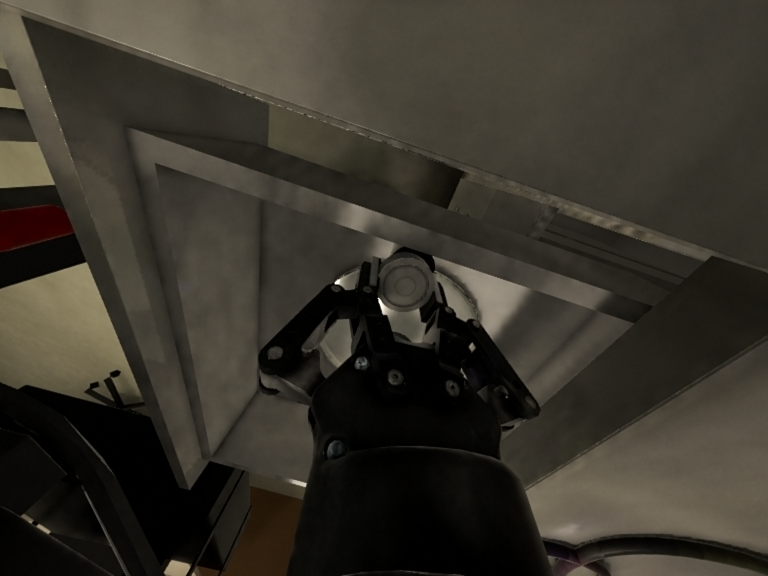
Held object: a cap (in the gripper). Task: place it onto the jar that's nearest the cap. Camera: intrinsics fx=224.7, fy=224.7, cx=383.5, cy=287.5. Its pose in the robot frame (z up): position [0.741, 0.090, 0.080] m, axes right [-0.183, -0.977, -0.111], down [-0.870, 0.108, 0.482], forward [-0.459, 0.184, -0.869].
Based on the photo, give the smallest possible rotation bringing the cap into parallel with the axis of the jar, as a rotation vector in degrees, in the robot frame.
[-10, -2, 0]

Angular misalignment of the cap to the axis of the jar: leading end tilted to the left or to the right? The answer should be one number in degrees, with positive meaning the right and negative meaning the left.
-10

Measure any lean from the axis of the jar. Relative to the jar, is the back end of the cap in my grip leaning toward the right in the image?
Yes

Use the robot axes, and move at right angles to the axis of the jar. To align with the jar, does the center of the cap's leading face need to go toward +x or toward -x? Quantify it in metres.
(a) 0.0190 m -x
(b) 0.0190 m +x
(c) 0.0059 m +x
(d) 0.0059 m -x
d

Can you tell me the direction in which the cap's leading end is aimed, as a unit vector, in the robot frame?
[-0.03, 0.17, -0.98]

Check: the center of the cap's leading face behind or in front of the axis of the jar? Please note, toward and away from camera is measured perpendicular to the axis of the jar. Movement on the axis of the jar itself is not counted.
in front

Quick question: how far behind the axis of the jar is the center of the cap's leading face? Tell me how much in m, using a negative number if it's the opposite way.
-0.0048

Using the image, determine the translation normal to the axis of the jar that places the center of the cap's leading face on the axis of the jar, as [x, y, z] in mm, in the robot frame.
[-5.9, -5.4, 0.0]

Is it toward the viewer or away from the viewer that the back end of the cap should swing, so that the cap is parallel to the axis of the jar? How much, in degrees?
4° away

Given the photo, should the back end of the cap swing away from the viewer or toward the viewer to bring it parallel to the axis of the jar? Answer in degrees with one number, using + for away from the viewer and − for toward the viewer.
4
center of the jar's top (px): (411,267)
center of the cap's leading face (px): (402,279)
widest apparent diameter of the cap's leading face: 56 px
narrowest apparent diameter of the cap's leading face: 50 px
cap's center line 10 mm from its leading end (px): (404,284)
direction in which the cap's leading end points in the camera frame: [-0.06, -0.43, 0.90]
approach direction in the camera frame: [0.11, -0.48, 0.87]
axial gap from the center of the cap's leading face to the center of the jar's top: 0.0327 m
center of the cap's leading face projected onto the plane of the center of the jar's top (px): (404,262)
